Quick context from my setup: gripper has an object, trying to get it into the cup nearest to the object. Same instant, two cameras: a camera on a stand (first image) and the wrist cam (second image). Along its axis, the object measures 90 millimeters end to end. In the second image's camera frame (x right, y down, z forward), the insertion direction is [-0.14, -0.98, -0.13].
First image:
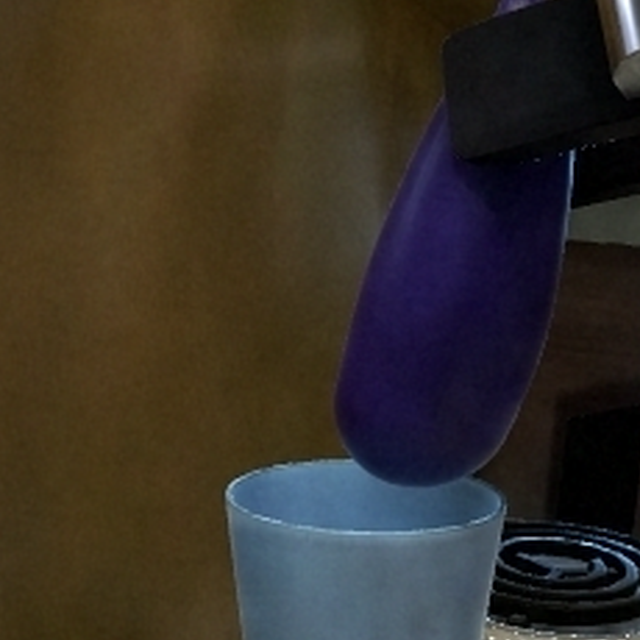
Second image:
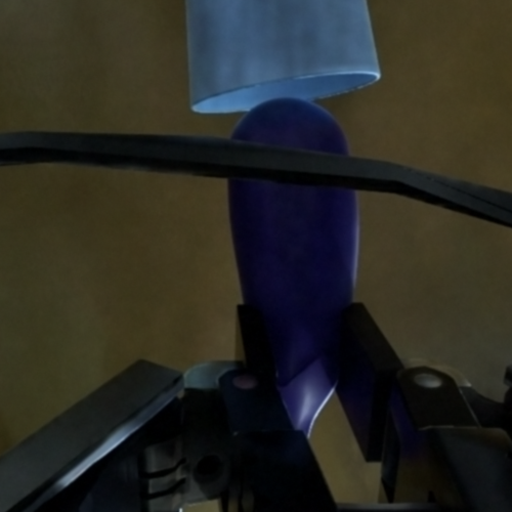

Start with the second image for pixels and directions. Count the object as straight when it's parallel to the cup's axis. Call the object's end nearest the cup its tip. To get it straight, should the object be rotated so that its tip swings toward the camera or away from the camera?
Toward the camera
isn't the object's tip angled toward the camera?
no
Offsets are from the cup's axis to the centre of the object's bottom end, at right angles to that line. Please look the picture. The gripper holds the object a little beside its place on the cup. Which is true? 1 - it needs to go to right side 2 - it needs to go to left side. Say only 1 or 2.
1
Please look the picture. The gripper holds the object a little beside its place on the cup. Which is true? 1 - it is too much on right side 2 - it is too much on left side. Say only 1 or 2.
2
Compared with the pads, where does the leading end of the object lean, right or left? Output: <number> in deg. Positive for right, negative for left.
-3.9
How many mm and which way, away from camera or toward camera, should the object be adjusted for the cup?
5.7 mm away from the camera.
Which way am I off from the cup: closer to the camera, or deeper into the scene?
Closer to the camera.
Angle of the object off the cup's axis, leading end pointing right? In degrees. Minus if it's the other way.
1.6
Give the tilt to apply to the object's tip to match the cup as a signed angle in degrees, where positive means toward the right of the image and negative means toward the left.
-1.6°
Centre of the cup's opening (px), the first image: [366, 490]
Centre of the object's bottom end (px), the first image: [399, 483]
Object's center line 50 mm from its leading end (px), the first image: [480, 192]
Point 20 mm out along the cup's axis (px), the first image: [372, 374]
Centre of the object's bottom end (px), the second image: [280, 100]
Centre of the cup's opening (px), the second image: [283, 94]
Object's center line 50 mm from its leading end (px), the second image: [297, 297]
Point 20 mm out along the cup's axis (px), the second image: [291, 171]
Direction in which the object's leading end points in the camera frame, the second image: [-0.07, -1.00, 0.06]
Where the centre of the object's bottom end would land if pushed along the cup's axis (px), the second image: [280, 91]
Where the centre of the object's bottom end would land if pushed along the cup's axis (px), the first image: [398, 494]
